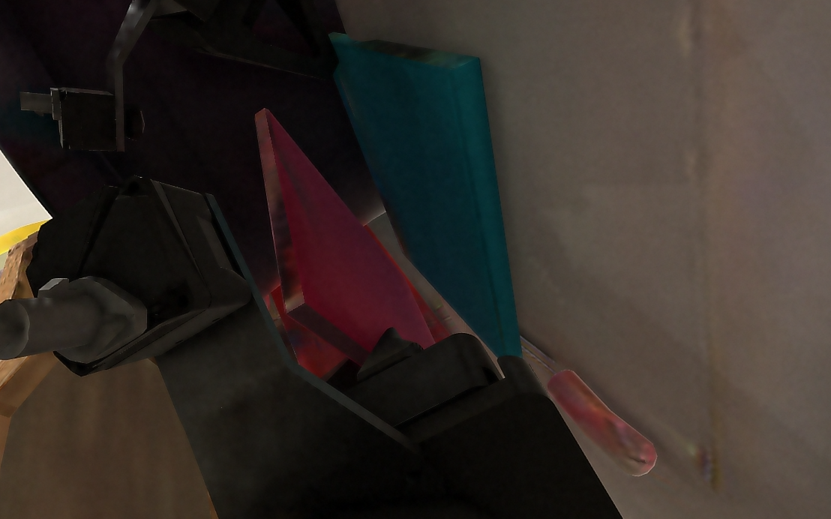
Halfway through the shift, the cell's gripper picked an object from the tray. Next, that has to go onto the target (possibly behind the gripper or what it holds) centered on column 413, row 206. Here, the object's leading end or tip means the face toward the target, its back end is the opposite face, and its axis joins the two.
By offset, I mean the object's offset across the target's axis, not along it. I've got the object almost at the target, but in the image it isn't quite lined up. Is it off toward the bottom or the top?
bottom

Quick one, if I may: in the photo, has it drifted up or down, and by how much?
Down, 30.3 mm

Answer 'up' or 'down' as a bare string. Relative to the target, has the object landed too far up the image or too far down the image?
down

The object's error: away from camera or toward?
Toward the camera.

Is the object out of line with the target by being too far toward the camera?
Yes

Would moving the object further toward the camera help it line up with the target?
No

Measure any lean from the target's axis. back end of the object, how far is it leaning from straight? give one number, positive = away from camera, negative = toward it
+14°

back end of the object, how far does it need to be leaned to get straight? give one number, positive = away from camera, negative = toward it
-14°
